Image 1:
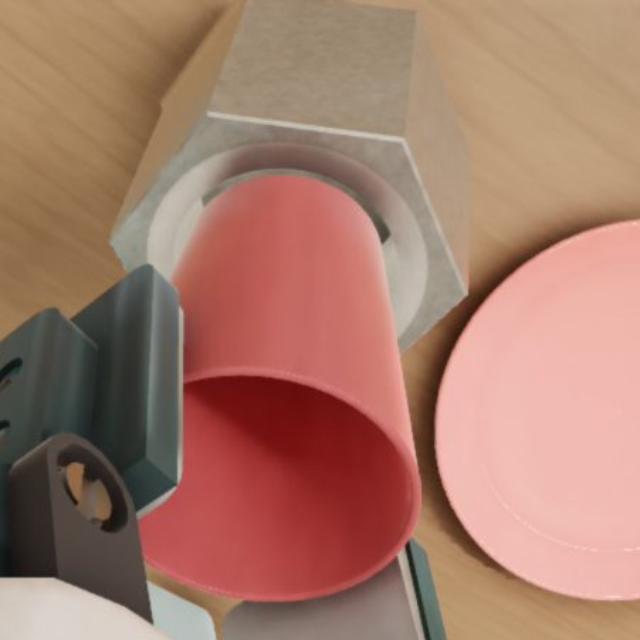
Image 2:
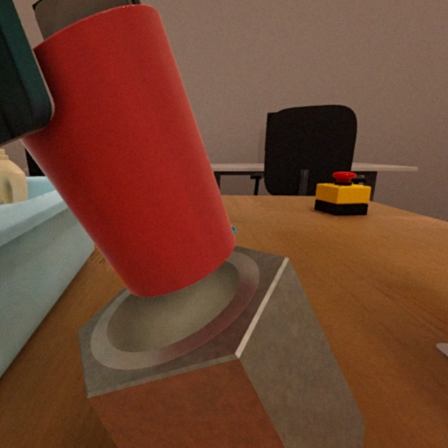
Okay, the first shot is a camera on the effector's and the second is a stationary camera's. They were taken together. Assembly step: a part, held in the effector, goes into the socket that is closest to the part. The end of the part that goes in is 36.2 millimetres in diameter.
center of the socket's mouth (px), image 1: (283, 268)
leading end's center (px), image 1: (283, 259)
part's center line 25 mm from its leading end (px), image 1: (270, 356)
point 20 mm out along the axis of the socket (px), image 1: (268, 340)
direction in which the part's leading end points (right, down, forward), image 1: [0.16, -0.66, 0.74]
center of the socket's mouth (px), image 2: (169, 298)
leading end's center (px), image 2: (178, 259)
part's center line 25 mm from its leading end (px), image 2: (135, 175)
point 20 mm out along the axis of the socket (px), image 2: (134, 232)
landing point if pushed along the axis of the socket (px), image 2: (191, 284)
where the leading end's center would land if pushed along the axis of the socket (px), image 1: (289, 233)
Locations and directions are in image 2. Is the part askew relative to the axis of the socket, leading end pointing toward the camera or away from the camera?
away
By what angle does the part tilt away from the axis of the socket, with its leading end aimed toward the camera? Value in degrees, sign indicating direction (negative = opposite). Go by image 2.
-3
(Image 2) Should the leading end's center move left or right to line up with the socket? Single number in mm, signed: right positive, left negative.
-6.9
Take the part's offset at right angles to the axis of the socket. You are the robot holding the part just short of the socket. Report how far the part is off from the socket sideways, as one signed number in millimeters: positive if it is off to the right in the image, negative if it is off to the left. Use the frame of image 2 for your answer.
+6.9 mm
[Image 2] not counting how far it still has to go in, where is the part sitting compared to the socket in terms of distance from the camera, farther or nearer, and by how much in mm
farther, 1.5 mm
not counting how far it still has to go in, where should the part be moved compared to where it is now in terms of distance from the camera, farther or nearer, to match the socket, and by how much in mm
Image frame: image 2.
nearer, 1.5 mm
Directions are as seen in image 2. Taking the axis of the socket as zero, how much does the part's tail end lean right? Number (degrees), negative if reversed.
0
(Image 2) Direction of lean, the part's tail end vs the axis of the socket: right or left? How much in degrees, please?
0°
